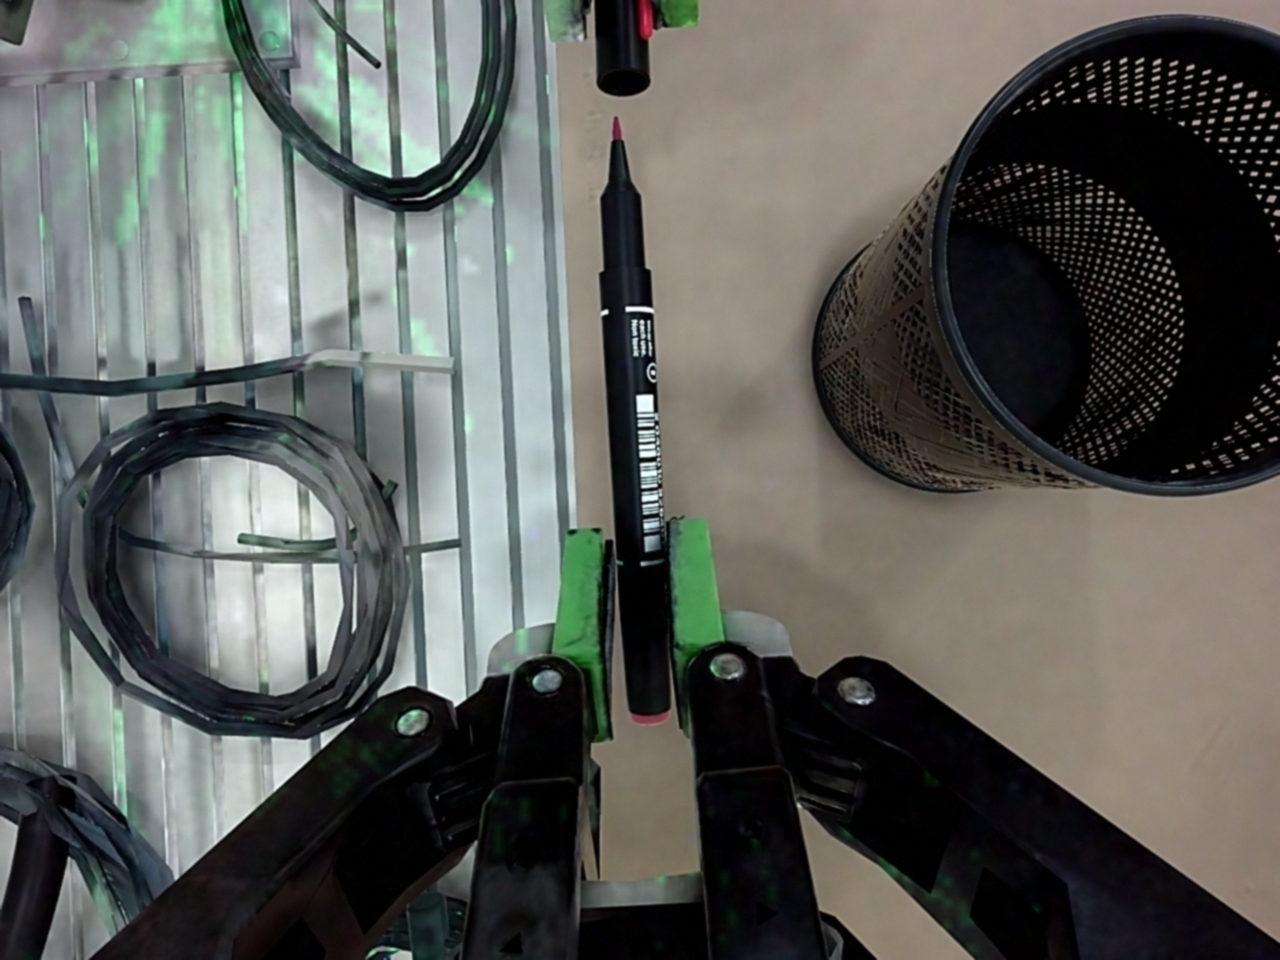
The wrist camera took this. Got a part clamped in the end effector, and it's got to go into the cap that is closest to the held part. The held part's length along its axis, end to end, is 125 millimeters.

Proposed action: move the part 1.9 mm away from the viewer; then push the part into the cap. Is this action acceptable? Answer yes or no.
No. That move goes the wrong way. Swing the part's back end 4° toward the viewer, pivoting on its leading end. Shift the part 1.9 mm toward the viewer. Then guide it straight in.

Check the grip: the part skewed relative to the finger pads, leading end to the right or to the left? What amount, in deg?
0°

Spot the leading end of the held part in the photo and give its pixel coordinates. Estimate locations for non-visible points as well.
(615, 116)

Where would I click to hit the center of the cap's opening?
(623, 82)

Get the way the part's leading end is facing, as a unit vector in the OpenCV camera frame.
[-0.06, -1.00, -0.07]

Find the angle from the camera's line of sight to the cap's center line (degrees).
62°

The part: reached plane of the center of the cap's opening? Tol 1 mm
no

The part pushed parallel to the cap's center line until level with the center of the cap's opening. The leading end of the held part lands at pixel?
(614, 88)

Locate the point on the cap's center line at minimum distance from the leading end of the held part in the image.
(624, 111)

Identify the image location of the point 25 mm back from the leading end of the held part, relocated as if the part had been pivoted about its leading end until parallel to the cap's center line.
(620, 240)
